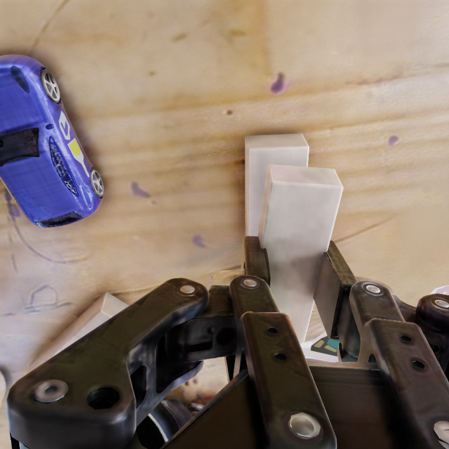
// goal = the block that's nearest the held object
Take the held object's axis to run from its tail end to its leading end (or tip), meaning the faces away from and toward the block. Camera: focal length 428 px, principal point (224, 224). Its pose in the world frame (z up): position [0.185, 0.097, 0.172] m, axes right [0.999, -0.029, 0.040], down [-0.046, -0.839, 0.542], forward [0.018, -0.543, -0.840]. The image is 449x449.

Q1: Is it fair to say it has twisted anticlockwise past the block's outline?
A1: No

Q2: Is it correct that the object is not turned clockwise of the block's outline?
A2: No

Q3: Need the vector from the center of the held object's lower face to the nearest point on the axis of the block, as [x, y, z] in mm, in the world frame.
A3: [-1.7, -0.1, 0.0]

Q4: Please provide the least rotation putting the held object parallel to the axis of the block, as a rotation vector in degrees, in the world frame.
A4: [0, 3, 0]

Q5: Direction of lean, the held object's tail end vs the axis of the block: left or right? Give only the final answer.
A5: left

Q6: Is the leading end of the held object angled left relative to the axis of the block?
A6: no

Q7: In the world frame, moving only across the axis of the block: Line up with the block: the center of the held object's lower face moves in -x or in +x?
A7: -x

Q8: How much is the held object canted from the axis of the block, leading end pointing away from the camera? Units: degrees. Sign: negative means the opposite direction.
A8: 1
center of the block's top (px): (275, 227)
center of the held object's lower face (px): (285, 250)
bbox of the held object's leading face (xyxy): [246, 163, 335, 318]
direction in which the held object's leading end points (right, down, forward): [0.01, -0.54, 0.84]
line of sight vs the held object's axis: 37 degrees

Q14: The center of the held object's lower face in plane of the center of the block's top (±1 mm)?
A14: no
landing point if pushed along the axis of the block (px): (279, 227)
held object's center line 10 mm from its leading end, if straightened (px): (289, 265)
